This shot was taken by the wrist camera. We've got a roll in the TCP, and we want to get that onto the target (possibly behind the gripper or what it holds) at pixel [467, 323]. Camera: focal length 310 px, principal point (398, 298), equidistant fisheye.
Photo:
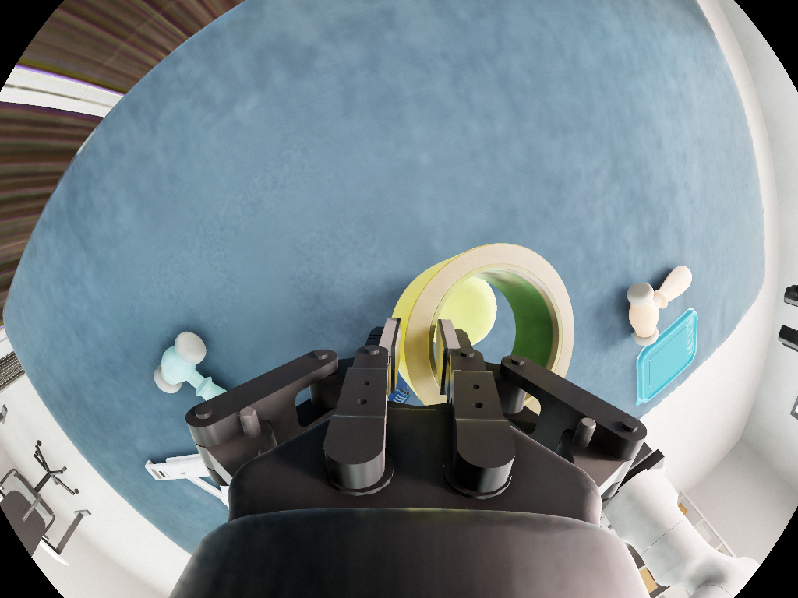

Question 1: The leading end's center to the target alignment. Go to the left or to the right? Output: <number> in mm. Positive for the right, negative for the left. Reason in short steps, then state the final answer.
Leading end at (467, 332), target at (467, 323)
Gap along the axis ≈ 17.1 mm
Pushed straight on, it lands at (460, 323)
Its miss has a component of 7.0 px to the left
Scale that way ≈ 1.33 px/mm
Offset = 7.0 / 1.33 = 5.3 mm
So: +5.3

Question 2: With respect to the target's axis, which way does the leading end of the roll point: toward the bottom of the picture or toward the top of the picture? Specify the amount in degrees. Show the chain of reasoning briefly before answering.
Leading end at (467, 332)
30 mm back along its center line: (487, 337)
If it were straight, that would be at (481, 353)
The difference has a component of 14.6 px toward the top of the picture
At about 1.56 px/mm, that's 14.6 / 1.56 = 9.4 mm
Its back end leans asin(9.4 / 30) = 18° that way, so its leading end points toward the bottom of the picture
So: Down, 18°

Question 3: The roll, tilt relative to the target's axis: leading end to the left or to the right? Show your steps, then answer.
Leading end at (467, 332)
30 mm back along its center line: (487, 337)
If it were straight, that would be at (481, 353)
The difference has a component of 4.9 px to the right
At about 1.61 px/mm, that's 4.9 / 1.61 = 3.0 mm
Its back end leans asin(3.0 / 30) = 6° that way, so its leading end points to the left
So: Left
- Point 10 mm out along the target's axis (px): (471, 328)
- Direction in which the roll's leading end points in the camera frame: [-0.17, 0.01, 0.98]
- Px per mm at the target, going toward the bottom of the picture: 1.3
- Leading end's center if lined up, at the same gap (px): (474, 332)
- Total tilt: 19°
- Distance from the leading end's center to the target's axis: 5.3 mm
